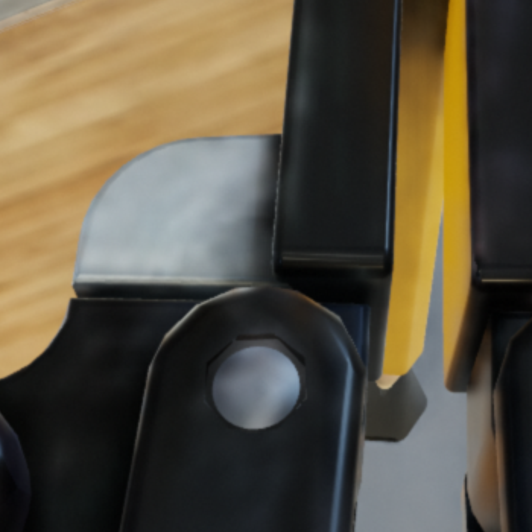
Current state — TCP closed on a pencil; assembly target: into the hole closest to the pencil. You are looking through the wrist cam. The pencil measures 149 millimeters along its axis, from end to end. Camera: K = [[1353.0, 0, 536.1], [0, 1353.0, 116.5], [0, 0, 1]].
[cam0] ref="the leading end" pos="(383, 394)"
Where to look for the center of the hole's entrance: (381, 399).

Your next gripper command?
Tilt the pencil's back end 4.3° toward the viewer, pivoting on its leading end. Shift the pencil 2.9 mm away from the viewer. Then push it straight in.

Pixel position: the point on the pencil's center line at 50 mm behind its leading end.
(407, 143)

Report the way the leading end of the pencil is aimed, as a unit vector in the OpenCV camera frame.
[-0.13, 0.63, 0.77]

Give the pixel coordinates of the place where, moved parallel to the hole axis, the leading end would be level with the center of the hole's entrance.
(380, 421)

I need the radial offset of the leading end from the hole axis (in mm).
2.9 mm
